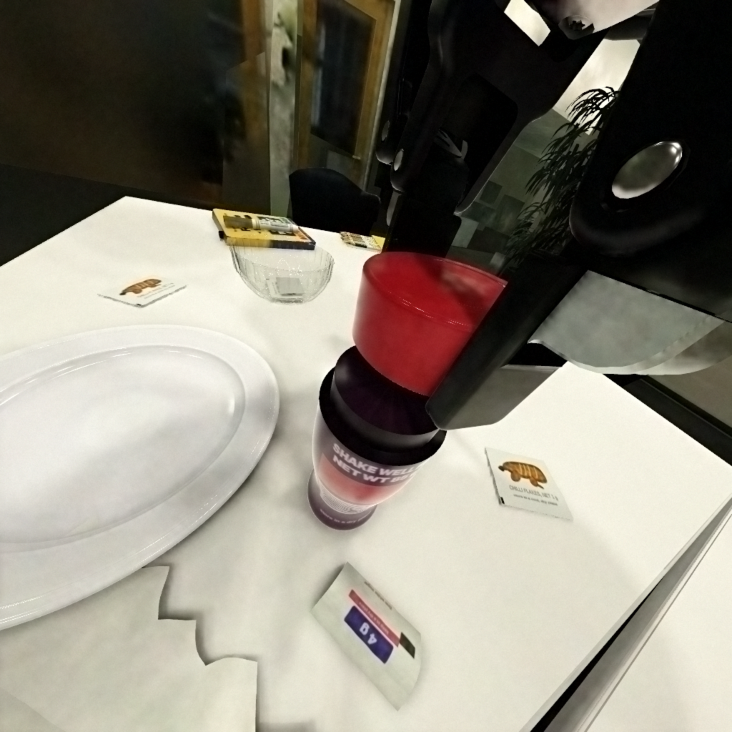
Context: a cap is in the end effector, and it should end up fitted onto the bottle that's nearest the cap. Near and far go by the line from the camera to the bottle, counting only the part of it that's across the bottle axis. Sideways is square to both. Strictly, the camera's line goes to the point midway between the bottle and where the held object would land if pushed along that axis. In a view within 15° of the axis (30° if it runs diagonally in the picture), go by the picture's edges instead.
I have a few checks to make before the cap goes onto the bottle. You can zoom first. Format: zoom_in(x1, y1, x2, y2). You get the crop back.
zoom_in(270, 260, 540, 530)
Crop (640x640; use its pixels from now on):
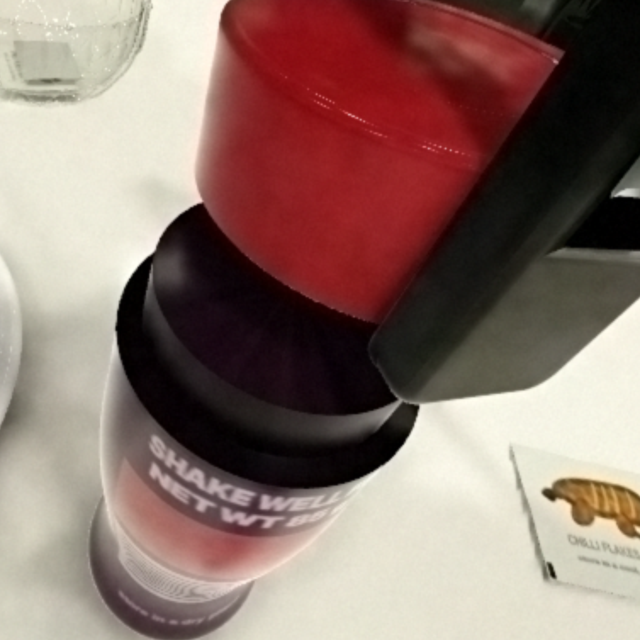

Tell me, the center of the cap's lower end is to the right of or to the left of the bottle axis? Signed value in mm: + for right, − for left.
+3.9

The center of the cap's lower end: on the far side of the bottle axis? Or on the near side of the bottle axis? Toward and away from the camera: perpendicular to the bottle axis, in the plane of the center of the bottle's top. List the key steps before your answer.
Lower end at (371, 193), bottle at (296, 283)
Gap along the axis ≈ 14.1 mm
Pushed straight on, it lands at (334, 265)
Its miss has a component of 33.2 px to the far side
Scale that way ≈ 4.27 px/mm
Offset = 33.2 / 4.27 = 7.8 mm
Final answer: Far side

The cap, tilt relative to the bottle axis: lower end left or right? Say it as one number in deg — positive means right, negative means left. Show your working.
Lower end at (371, 193)
20 mm back along its center line: (436, 51)
If it were straight, that would be at (445, 54)
The difference has a component of 9.0 px left
At about 9.08 px/mm, that's 9.0 / 9.08 = 1.0 mm
Its upper end leans asin(1.0 / 20) = 3° that way, so its lower end points right
Final answer: +3
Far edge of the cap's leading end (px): (402, 126)
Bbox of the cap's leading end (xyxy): [194, 105, 554, 337]
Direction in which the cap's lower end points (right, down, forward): [-0.18, 0.73, 0.66]
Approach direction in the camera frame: [-0.23, 0.71, 0.66]
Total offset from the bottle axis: 8.7 mm
